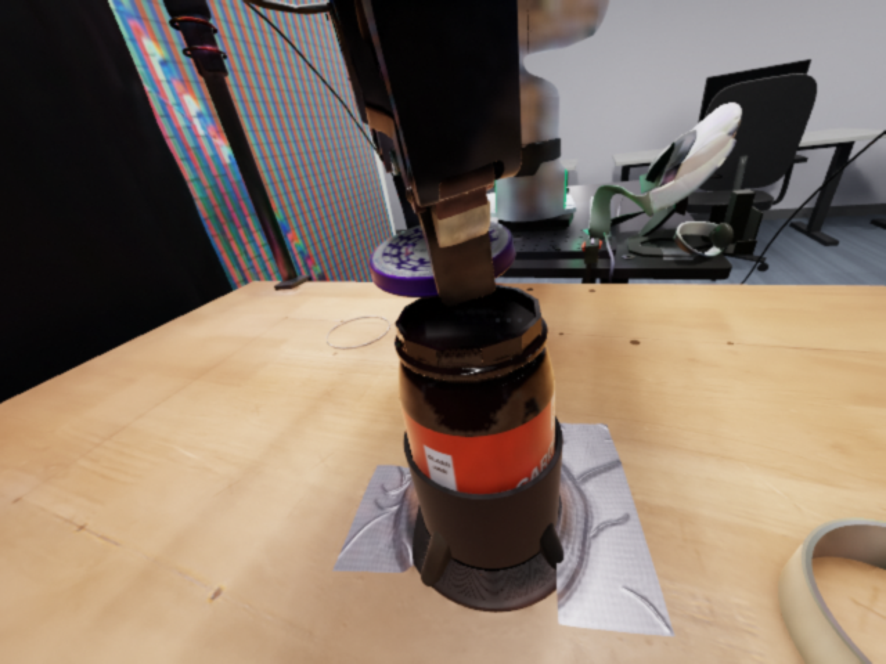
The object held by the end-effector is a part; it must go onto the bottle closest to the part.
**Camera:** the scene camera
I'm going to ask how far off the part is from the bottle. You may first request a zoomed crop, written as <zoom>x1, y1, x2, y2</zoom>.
<zoom>280, 200, 560, 480</zoom>
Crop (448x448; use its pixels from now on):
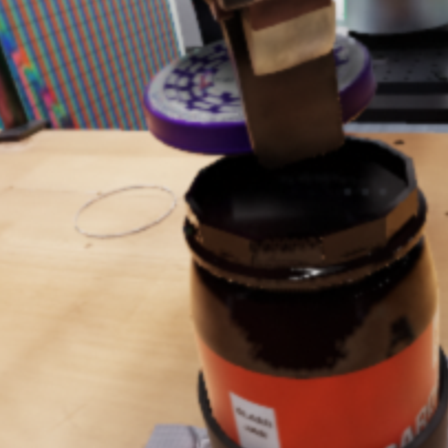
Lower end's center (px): (259, 97)
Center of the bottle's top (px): (298, 177)
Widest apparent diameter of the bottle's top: 233 px
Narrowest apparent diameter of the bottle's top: 103 px
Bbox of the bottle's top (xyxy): [185, 132, 418, 239]
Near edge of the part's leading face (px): (264, 153)
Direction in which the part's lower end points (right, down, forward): [0.16, 0.81, 0.57]
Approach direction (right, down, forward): [0.13, 0.87, 0.48]
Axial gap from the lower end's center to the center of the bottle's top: 13.8 mm
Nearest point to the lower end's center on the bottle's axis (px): (293, 127)
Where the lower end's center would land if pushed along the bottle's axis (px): (265, 141)
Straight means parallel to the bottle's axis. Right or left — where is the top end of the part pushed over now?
It is pushed over to the left.
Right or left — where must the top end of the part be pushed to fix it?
It must be pushed to the right.
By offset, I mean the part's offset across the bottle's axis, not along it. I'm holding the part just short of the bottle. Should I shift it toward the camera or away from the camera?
I should shift it toward the camera.
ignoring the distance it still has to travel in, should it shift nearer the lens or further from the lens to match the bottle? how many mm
nearer the lens, 27.8 mm
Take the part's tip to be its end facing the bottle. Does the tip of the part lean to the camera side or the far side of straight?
It leans to the far side, by 6°.
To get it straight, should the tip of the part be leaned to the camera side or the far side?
Lean it 6° to the camera side.
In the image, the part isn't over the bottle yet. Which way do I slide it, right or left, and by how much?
Right, 7.9 mm
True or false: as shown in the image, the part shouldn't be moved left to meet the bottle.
True
